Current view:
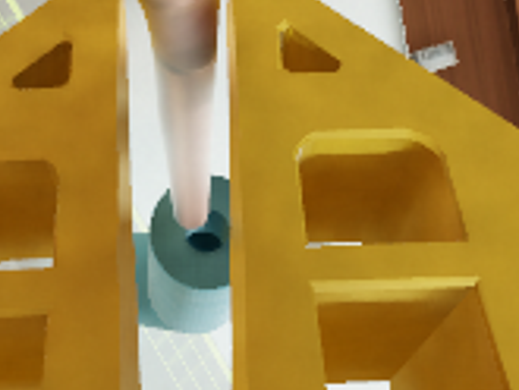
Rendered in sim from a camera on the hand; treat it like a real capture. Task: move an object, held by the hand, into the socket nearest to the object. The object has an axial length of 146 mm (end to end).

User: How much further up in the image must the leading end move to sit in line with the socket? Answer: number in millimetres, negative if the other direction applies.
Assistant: -2

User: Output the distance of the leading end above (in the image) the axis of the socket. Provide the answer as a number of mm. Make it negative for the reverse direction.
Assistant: 2

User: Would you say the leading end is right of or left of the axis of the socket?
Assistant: Left

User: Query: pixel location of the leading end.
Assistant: x=190, y=216

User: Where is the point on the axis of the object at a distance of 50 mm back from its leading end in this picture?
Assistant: x=204, y=95

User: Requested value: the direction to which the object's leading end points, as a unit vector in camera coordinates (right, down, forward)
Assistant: [-0.06, 0.50, 0.87]

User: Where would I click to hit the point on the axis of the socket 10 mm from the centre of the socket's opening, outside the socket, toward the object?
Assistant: x=210, y=212

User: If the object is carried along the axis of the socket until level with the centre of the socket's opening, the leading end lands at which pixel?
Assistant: x=190, y=217

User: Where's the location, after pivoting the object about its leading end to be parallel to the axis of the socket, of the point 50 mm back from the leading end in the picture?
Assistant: x=209, y=93

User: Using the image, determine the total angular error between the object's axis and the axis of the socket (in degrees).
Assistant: 0.7 degrees
